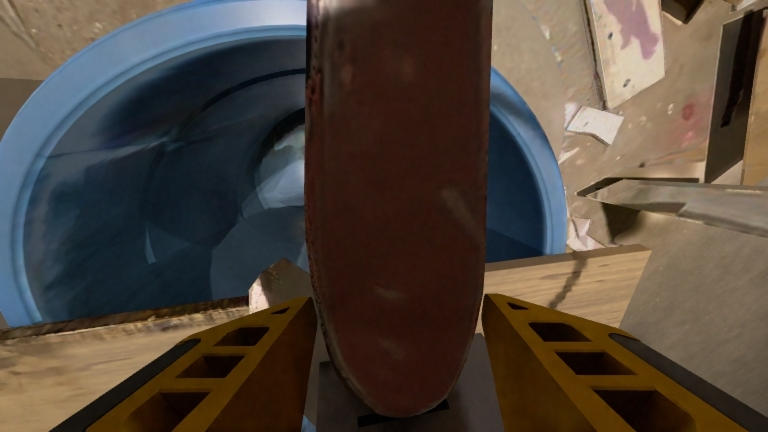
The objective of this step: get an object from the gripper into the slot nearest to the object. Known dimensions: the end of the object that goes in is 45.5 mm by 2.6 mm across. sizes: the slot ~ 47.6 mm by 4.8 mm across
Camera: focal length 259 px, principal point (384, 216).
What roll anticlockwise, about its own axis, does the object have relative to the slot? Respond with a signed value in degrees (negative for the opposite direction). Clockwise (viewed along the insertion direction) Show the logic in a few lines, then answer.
Across its leading end, its midline runs from (384, 414) to (410, 414)
Matched to the slot, that would run from (384, 417) to (410, 411)
So it's rolled about 12° clockwise
So: -12
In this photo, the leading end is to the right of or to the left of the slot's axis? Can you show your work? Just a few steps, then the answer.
Leading end at (397, 414), slot at (403, 412)
Gap along the axis ≈ 1.5 mm
Pushed straight in, it lands at (397, 416)
Its miss has a component of 6.6 px to the left
Scale that way ≈ 2.0 px/mm
Offset = 6.6 / 2.0 = 3.3 mm
So: Left
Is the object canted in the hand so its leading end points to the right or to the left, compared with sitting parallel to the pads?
Left
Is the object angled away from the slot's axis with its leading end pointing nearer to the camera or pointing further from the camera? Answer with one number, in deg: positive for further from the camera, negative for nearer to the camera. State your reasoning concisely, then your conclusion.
Leading end at (397, 414)
50 mm back along its center line: (397, 352)
If it were straight, that would be at (398, 344)
The difference has a component of 7.5 px nearer to the camera
At about 2.14 px/mm, that's 7.5 / 2.14 = 3.5 mm
Its tail end leans asin(3.5 / 50) = 4° that way, so its leading end points further from the camera
So: 4
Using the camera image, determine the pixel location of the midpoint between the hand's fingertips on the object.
(397, 303)
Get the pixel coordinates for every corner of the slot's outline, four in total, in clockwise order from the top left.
(356, 416), (446, 398), (450, 408), (357, 427)
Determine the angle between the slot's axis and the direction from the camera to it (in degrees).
28°
